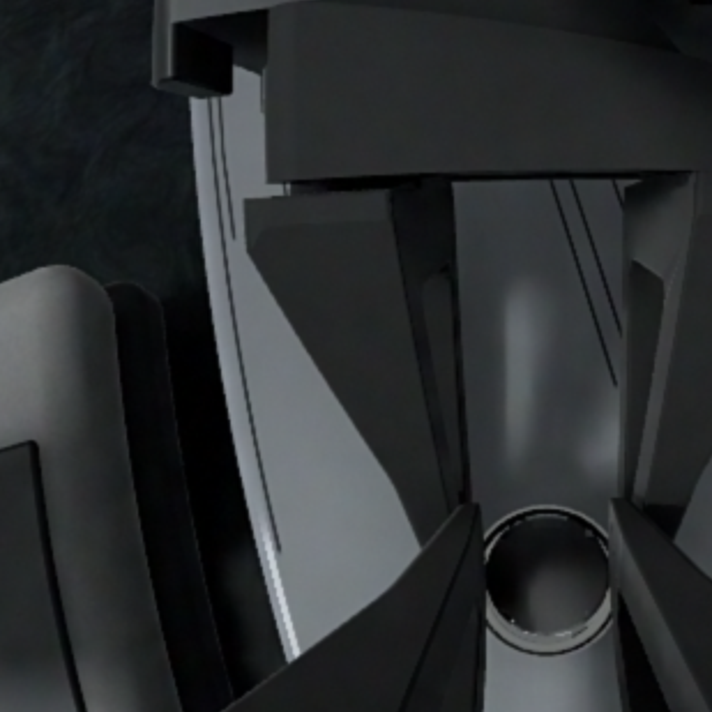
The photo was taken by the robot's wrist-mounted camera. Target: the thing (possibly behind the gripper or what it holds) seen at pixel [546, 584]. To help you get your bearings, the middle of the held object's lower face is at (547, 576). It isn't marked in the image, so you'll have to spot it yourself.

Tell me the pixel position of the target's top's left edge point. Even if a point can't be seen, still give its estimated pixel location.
(476, 584)
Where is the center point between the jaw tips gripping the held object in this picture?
(545, 531)
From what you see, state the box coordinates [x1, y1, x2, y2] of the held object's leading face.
[486, 517, 608, 636]
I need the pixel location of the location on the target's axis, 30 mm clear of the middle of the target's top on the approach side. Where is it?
(549, 600)
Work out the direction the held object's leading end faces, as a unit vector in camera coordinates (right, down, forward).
[0.00, 0.43, 0.90]
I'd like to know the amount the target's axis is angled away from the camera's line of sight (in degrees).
4.2
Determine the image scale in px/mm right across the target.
5.6
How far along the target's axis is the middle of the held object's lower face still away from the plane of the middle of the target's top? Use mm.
Unclear from nearly end-on: probably 1 to 15 mm. A look from the side would help.
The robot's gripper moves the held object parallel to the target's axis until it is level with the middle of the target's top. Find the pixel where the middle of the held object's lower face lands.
(546, 572)
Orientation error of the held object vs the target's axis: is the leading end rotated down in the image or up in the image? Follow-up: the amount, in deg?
Can't tell exactly from this view: somewhere between 6.0° down and 37.0° down. A closer look or another angle would help.
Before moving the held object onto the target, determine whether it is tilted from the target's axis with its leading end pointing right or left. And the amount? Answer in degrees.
Hard to tell from this view: somewhere between 7.0° left and 23.0° right. A closer look or another angle would help.
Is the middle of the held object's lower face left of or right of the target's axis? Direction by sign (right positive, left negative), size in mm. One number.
0.0
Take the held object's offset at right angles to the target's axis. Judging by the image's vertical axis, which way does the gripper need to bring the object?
Down
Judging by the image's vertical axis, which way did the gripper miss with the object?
Up
